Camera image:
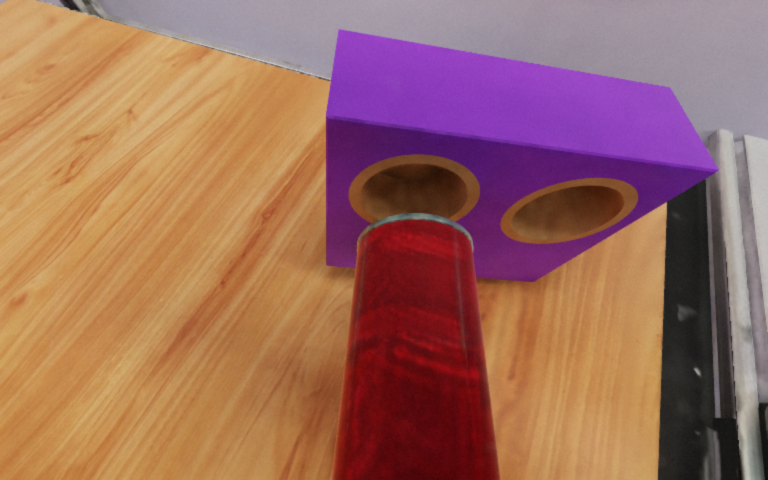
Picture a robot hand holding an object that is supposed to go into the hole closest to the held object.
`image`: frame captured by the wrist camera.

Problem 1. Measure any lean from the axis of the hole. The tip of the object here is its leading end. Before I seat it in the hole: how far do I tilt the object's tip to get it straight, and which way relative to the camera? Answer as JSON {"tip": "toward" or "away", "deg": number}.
{"tip": "toward", "deg": 6}
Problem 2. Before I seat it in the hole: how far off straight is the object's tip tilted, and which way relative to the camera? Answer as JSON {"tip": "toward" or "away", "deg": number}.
{"tip": "away", "deg": 6}
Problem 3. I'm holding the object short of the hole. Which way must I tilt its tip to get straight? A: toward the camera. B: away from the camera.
A
